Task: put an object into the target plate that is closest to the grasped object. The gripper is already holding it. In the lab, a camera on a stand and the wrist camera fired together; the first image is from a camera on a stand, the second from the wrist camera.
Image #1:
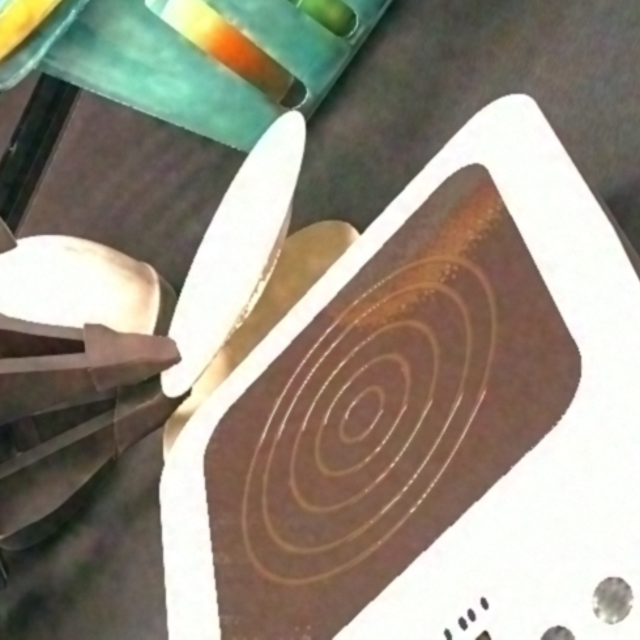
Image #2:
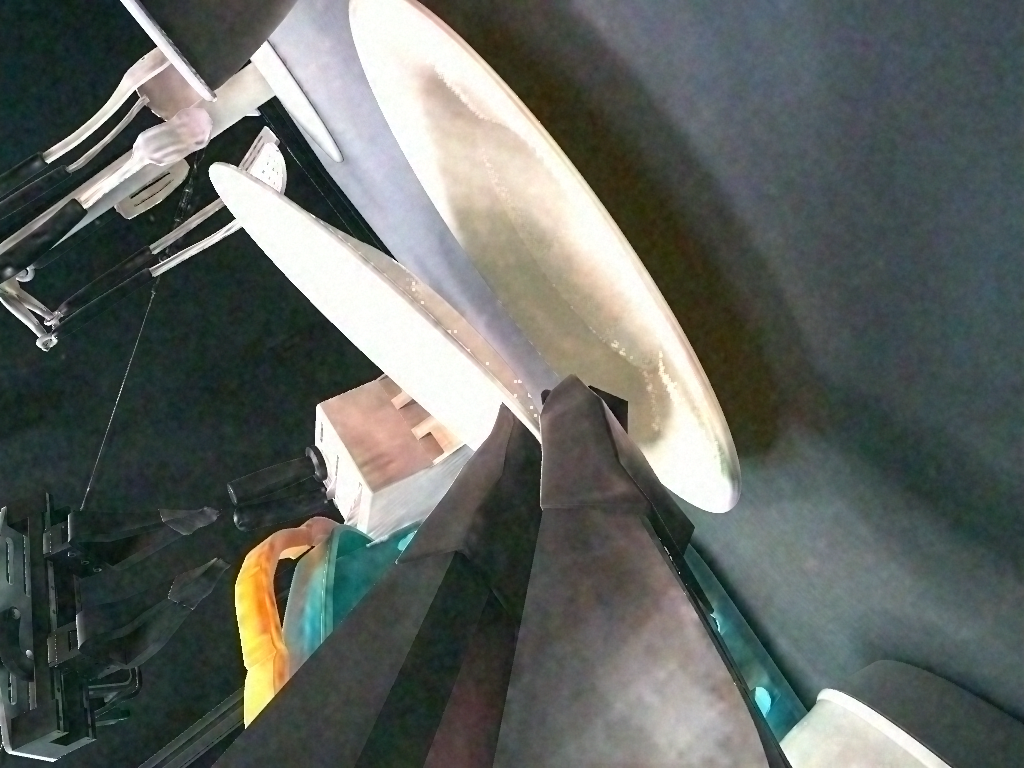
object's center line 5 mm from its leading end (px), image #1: (241,257)
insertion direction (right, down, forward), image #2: [0.80, -0.60, 0.07]
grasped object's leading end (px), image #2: (441,332)
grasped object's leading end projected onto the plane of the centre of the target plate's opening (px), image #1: (296,291)
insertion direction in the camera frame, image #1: [0.80, 0.55, 0.24]
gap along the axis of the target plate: 16.6 mm

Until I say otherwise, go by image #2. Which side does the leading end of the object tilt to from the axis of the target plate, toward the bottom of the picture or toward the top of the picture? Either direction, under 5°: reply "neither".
up

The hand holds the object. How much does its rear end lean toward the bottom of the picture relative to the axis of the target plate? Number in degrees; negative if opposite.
10

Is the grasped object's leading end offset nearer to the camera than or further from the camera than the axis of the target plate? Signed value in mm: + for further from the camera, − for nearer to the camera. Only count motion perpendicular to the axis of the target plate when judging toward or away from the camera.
22.0

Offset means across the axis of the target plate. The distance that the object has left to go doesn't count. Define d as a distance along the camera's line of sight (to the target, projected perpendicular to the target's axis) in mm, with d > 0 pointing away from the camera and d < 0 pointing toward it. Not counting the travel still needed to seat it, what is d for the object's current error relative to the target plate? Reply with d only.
22.0
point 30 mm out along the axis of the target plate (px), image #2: (385,385)
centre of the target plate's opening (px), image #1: (258,350)

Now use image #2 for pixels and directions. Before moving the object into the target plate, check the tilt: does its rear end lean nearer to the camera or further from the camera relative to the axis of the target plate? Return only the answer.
nearer
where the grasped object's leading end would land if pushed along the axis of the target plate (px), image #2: (507,283)
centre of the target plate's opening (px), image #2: (528,278)
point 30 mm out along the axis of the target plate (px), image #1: (184,300)
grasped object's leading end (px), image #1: (255,264)

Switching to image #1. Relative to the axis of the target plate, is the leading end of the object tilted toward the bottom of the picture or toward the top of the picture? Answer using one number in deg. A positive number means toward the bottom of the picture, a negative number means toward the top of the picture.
-10

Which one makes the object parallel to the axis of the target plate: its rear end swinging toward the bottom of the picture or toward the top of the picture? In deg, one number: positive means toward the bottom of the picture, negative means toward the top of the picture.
-10
